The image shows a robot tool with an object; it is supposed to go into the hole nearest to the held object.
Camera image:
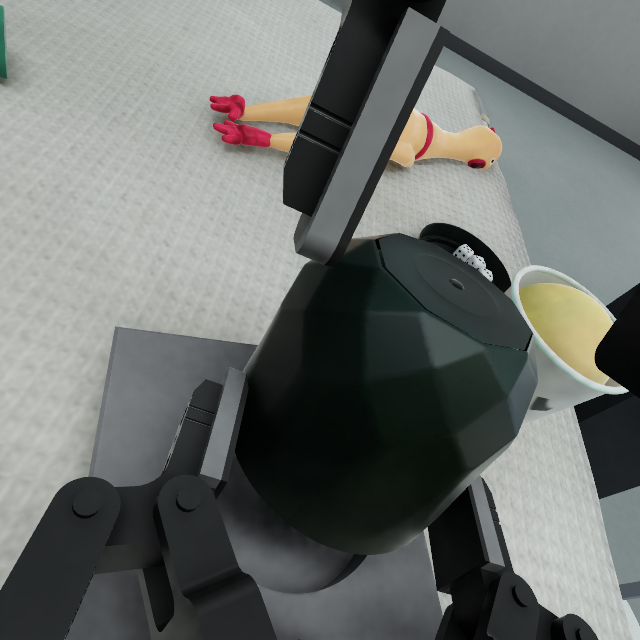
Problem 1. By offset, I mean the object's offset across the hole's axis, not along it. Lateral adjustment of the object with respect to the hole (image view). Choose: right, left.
Left
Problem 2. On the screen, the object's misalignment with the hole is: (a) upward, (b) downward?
(a) upward
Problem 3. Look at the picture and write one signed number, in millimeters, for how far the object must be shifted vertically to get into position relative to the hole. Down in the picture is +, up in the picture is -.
+2.8 mm
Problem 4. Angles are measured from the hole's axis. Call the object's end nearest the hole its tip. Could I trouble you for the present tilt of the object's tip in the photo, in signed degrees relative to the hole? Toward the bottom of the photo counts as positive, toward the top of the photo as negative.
+14°
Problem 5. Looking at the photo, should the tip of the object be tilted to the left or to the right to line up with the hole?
To the right.
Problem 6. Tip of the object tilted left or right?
Left
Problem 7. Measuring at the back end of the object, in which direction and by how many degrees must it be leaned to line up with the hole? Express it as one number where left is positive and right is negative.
+3°
